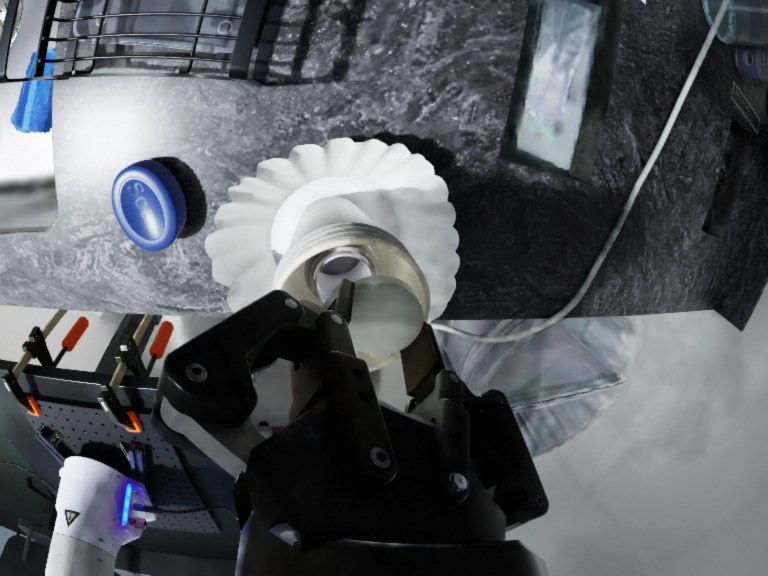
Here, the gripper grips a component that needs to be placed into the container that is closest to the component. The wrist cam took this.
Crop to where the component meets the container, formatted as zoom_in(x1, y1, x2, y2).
zoom_in(230, 100, 560, 430)
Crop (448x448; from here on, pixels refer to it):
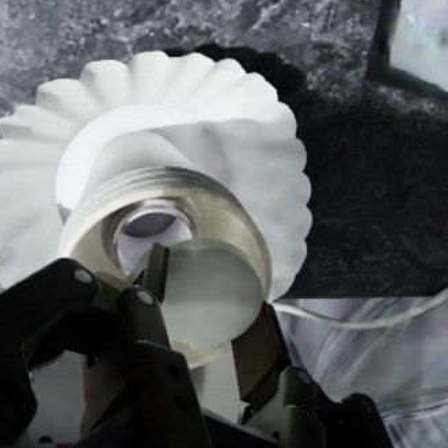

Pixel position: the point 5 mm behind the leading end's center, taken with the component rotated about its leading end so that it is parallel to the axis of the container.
(205, 296)

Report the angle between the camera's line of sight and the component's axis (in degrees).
34°

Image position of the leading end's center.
(202, 289)

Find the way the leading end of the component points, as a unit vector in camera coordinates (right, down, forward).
[-0.02, -0.50, 0.87]

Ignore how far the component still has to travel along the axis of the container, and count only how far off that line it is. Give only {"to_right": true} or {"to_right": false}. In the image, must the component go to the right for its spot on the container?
{"to_right": false}

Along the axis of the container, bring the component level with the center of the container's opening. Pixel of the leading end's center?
(199, 279)

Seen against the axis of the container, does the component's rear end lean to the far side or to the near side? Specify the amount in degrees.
near side, 3°

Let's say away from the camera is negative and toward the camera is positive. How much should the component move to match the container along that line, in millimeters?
-1.3 mm

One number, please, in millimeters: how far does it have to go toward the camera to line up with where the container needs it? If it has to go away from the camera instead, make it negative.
-1.3 mm

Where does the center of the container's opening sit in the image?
(166, 292)

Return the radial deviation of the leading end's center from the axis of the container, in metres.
0.0135 m
